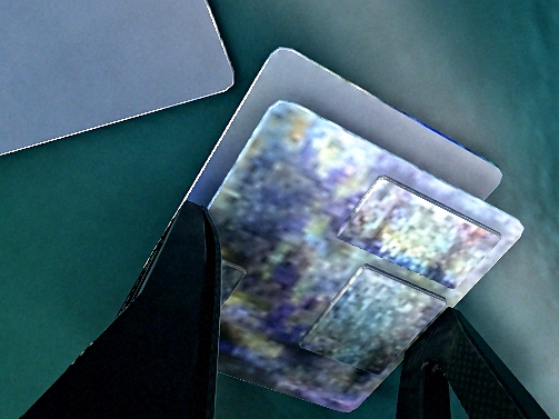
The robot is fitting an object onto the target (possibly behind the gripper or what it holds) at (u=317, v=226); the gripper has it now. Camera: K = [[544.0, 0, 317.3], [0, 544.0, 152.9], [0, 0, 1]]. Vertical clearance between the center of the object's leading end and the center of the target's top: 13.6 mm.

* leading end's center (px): (320, 283)
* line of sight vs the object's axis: 44 degrees
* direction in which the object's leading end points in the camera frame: [-0.08, -0.50, 0.86]
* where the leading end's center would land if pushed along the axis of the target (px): (317, 241)
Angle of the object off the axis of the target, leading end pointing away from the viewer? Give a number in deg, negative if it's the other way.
0
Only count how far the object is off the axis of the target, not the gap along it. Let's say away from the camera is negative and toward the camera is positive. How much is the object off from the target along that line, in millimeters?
-4.2 mm
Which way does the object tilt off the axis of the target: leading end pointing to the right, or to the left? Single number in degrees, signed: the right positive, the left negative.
-1
